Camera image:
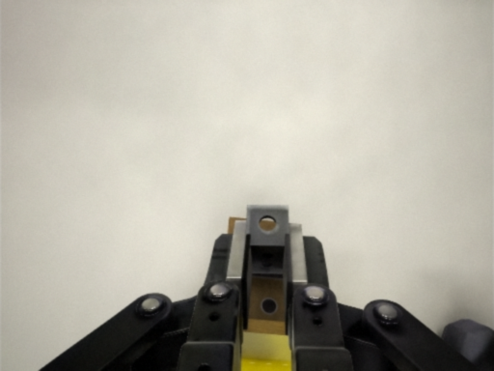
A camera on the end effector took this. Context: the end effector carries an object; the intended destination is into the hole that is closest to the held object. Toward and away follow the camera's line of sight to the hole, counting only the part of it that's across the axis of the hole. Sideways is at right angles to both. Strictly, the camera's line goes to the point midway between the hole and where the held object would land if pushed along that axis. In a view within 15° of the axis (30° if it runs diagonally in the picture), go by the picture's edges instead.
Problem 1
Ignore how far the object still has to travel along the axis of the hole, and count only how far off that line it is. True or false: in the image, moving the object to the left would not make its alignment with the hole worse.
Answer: False
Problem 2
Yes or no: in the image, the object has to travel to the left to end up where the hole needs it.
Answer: No
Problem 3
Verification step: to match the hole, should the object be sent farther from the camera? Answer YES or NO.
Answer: YES
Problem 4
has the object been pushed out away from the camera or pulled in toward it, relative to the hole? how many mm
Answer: pulled in toward the camera, 1.3 mm
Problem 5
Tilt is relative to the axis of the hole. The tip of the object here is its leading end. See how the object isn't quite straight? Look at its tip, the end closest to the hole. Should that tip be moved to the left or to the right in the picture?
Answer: Left
